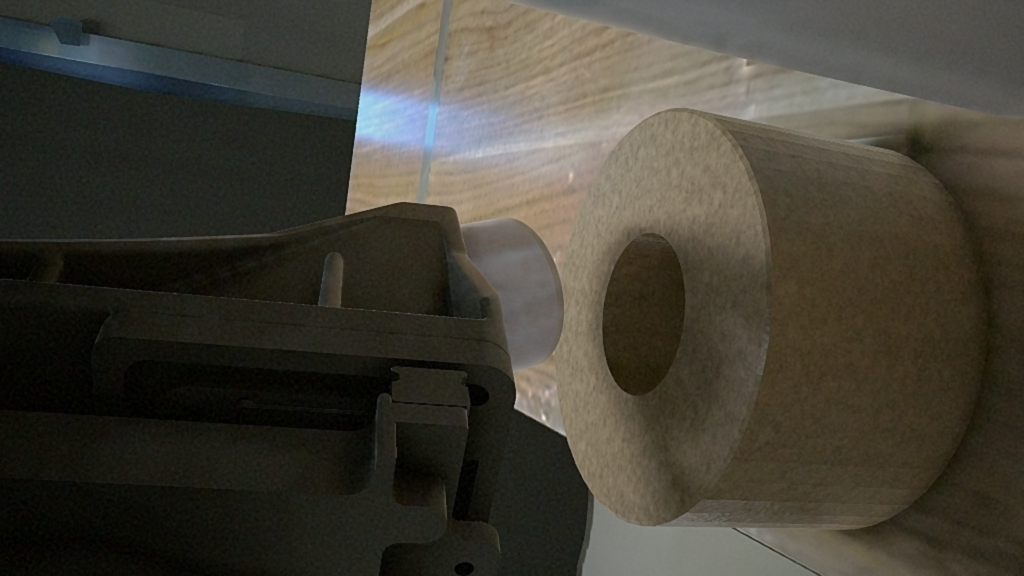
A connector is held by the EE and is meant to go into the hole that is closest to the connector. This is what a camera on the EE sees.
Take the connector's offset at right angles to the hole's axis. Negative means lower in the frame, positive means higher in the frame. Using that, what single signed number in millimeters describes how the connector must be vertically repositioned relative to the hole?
-1.7 mm
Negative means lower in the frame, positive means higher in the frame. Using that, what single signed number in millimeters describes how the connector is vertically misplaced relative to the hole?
+1.7 mm
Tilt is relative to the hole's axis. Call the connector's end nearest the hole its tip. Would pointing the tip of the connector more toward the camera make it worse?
No
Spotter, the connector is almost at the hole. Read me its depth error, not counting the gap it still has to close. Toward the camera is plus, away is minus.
-15.8 mm
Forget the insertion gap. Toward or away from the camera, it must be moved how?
Toward the camera
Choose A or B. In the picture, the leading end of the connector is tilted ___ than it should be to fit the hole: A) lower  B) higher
B
